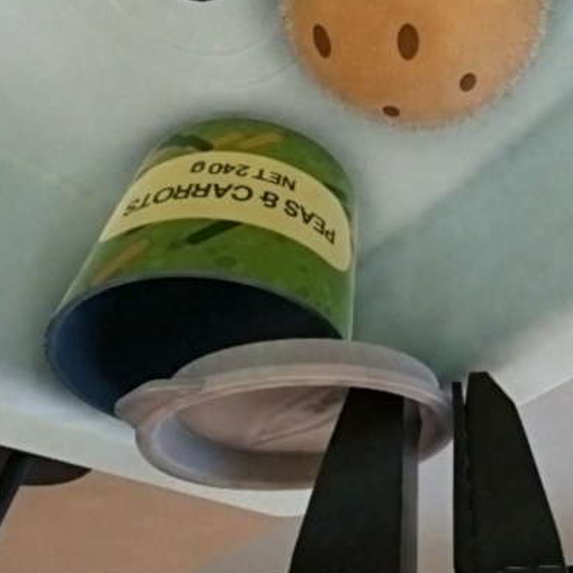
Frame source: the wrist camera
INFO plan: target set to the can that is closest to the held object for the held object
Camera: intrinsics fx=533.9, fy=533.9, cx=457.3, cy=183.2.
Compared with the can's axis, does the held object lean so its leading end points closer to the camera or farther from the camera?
closer
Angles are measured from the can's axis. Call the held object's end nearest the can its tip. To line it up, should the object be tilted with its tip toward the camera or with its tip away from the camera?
Tilt it 7.3° with its tip away from the camera.
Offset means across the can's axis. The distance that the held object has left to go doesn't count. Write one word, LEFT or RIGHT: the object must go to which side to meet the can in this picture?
LEFT
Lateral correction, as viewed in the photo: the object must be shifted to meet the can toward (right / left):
Left
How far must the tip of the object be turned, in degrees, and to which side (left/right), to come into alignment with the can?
3.2 degrees, right
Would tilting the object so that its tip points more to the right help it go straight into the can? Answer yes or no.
yes
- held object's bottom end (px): x=309, y=400
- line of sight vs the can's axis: 57.8°
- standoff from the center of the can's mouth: 7.9 mm
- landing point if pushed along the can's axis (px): x=313, y=369
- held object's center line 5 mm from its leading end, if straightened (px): x=307, y=422
